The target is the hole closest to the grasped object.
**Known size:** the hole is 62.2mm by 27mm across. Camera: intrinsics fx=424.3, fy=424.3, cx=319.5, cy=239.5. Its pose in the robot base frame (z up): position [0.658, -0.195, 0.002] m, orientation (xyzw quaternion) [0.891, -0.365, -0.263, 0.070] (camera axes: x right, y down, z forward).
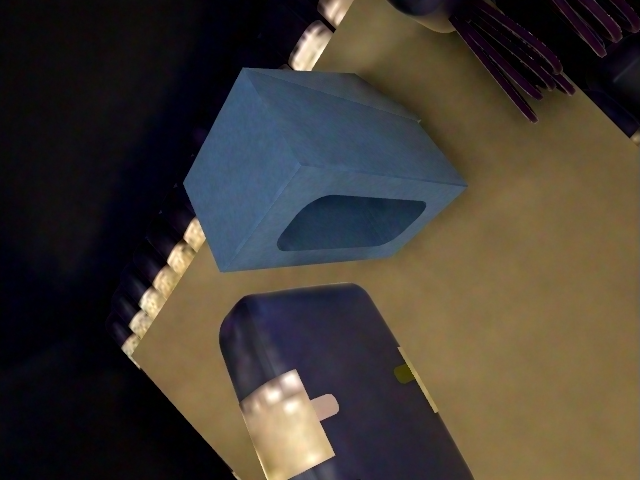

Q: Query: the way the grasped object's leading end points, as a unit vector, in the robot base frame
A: [0.00, 0.90, -0.44]
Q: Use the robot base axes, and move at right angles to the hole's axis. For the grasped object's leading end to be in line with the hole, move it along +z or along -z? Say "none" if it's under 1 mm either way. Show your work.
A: Move right ≈ 32.5 mm, along [0.81, -0.25, -0.53]
Move farther from the camera ≈ -11.3 mm, along [-0.59, -0.35, -0.73]
z: 32.5 × -0.53 + -11.3 × -0.73 = -9.0 mm
Answer: -z
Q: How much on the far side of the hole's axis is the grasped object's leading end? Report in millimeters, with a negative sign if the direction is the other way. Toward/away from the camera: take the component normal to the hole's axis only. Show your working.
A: Leading end at (291, 295), hole at (358, 224)
Gap along the axis ≈ 6.5 mm
Pushed straight in, it lands at (283, 280)
Its miss has a component of 12.8 px farther from the camera
Scale that way ≈ 1.13 px/mm
Offset = 12.8 / 1.13 = 11.3 mm
Answer: 11.3
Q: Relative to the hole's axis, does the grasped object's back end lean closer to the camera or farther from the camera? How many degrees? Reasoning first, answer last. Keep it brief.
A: If it were straight, the grasped object would be seen about 70° from end-on
It's seen about 69° from end-on
Its back end leans 70 - 69 = 1° closer to the camera, so its leading end points farther from the camera
Answer: 1 deg closer
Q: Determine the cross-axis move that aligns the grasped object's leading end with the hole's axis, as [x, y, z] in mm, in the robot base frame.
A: [33.0, -4.2, -9.0]
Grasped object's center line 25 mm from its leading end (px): (321, 359)
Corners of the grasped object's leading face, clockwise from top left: (243, 289), (351, 277), (326, 300), (220, 317)
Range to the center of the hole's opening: 14.5 cm
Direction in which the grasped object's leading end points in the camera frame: [-0.44, -0.79, 0.44]
